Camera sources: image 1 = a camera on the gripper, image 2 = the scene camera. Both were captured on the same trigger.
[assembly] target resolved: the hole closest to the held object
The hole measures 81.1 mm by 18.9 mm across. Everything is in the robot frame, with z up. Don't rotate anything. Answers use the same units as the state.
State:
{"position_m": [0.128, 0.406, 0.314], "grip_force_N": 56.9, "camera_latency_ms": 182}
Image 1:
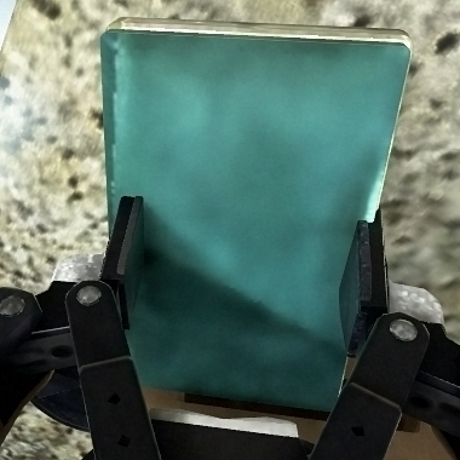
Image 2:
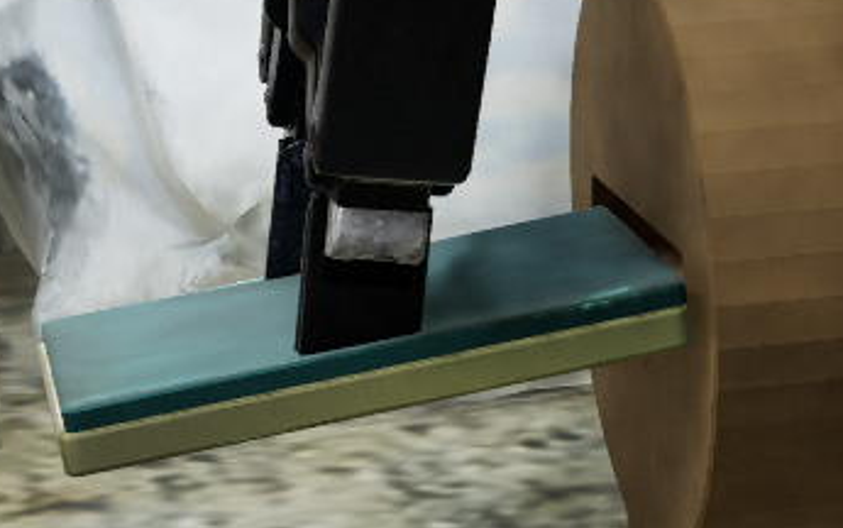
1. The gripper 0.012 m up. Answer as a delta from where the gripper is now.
[0.000, 0.000, 0.012]
